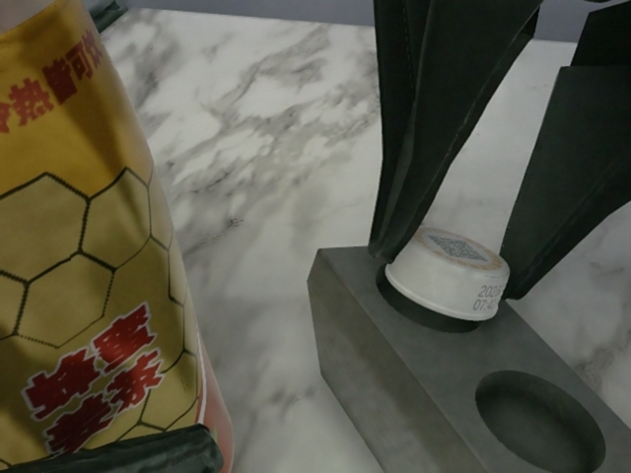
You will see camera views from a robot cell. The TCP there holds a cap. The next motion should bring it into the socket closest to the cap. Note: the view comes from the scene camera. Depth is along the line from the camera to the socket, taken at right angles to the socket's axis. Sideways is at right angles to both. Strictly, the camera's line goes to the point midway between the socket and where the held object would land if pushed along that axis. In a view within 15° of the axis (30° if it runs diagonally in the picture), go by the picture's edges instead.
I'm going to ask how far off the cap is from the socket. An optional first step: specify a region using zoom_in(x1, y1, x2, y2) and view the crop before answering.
zoom_in(360, 160, 600, 400)
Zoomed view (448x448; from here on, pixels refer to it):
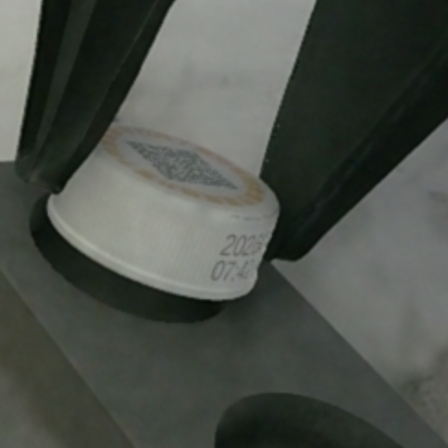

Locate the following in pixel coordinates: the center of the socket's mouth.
(131, 250)

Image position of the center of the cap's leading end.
(149, 243)

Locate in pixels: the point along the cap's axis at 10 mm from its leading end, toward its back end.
(174, 181)

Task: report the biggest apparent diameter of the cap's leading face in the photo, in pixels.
221 px

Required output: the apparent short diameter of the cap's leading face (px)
75 px

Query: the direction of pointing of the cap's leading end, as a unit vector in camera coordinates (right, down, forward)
[-0.29, 0.89, 0.34]

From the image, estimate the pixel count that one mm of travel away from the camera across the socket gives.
3.6

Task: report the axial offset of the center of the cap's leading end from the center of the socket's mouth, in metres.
0.0045 m

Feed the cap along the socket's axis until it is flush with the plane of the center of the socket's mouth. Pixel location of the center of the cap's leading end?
(137, 267)

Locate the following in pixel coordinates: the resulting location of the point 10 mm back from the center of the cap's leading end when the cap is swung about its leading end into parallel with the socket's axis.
(175, 187)

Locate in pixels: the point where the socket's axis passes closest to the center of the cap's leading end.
(142, 226)

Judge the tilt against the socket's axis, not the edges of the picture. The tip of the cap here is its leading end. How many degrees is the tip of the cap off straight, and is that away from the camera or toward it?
11°, toward the camera

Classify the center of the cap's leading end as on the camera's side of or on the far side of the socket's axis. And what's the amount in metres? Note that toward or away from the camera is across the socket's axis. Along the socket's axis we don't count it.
Camera's side, 0.0037 m

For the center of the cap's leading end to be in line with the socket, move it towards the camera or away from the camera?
Away

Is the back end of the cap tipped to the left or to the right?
left
